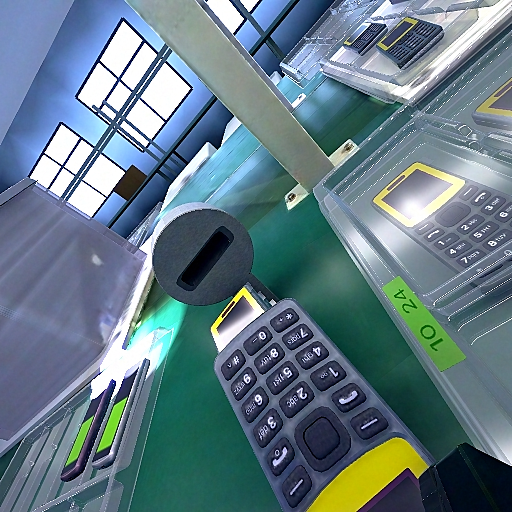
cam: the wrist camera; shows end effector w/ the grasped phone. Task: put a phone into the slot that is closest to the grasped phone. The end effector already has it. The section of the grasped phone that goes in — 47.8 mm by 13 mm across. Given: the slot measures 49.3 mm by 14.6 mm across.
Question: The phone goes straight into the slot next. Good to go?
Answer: Not yet. Swing the phone's back end 11 degrees left and 21 degrees up in the image, pivoting on its leading end. Roll it 9 degrees counterclockwise, as seen from its back end. Then slide it straight in.
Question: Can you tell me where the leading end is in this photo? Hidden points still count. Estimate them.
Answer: [251, 327]
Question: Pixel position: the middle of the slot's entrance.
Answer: [205, 259]
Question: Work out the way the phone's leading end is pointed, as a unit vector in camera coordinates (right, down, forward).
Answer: [-0.50, -0.57, 0.65]
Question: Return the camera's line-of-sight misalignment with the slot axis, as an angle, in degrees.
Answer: 20 degrees
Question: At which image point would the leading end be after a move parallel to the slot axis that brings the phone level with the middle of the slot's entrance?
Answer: [206, 259]
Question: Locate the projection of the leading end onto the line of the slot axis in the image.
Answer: [250, 327]
